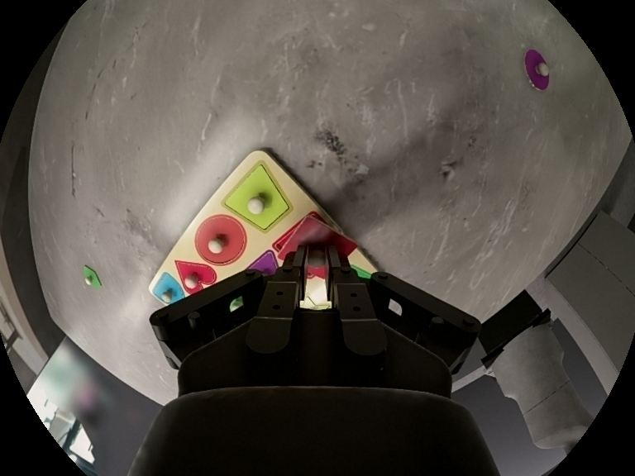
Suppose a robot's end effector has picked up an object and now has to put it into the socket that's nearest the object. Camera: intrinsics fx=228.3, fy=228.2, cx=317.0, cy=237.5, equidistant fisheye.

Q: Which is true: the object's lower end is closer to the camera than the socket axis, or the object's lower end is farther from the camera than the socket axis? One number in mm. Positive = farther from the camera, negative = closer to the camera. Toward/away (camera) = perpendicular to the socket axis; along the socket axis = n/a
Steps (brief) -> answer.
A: Leading end at (316, 248), socket at (311, 248)
Gap along the axis ≈ 23.4 mm
Pushed straight in, it lands at (317, 233)
Its miss has a component of 14.9 px closer to the camera
Scale that way ≈ 1.07 px/mm
Offset = 14.9 / 1.07 = 13.9 mm
Answer: -13.9
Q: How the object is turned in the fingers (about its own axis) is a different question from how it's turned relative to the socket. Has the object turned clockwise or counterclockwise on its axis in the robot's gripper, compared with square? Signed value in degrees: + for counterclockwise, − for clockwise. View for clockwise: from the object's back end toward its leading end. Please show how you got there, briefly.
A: Across its leading end, its midline runs from (291, 235) to (340, 260)
Square in the fingers, that would run from (287, 248) to (346, 249)
So it's rolled about 32° clockwise
Answer: -32
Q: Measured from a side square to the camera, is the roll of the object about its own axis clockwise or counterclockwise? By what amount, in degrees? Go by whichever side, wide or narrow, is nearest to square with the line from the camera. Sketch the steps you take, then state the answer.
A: Across its leading end, its midline runs from (291, 235) to (340, 260)
Square to the camera, that would run from (287, 248) to (346, 249)
So it's rolled about 33° clockwise
Answer: clockwise, 33°
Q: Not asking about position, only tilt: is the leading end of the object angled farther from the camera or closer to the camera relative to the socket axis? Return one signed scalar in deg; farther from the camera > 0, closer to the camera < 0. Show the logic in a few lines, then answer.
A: If it were straight, the object would be seen about 31° from end-on
It's seen about 40° from end-on
Its back end leans 40 - 31 = 9° farther from the camera, so its leading end points closer to the camera
Answer: -9
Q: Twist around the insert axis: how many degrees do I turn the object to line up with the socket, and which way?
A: 15°, clockwise
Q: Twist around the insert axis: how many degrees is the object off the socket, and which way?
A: 15°, counterclockwise
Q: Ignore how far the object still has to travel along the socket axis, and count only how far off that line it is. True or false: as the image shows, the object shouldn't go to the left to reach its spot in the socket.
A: False
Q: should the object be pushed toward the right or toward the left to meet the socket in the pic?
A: toward the left
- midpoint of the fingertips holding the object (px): (316, 262)
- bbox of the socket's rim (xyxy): [274, 213, 348, 277]
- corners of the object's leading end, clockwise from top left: (307, 213), (358, 242), (324, 276), (276, 254)
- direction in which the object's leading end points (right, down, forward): [0.01, -0.61, 0.79]
